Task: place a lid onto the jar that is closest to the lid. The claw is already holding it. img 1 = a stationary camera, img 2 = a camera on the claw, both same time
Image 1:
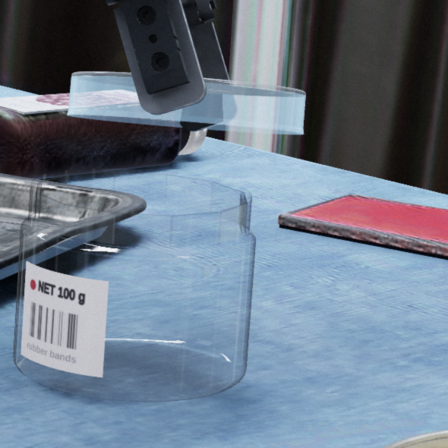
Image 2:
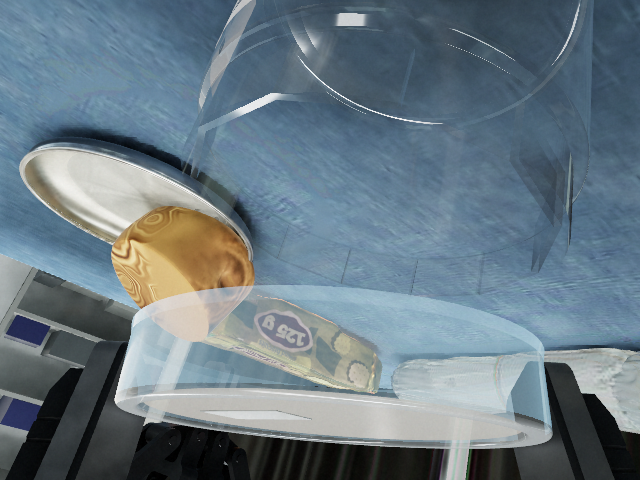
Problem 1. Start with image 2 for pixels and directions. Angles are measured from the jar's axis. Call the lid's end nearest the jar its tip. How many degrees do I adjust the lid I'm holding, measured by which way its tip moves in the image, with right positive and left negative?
11°
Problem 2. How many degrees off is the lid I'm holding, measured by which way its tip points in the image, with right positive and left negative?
-11°
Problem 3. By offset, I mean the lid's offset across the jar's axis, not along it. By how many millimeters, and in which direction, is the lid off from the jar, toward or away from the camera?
13.8 mm away from the camera
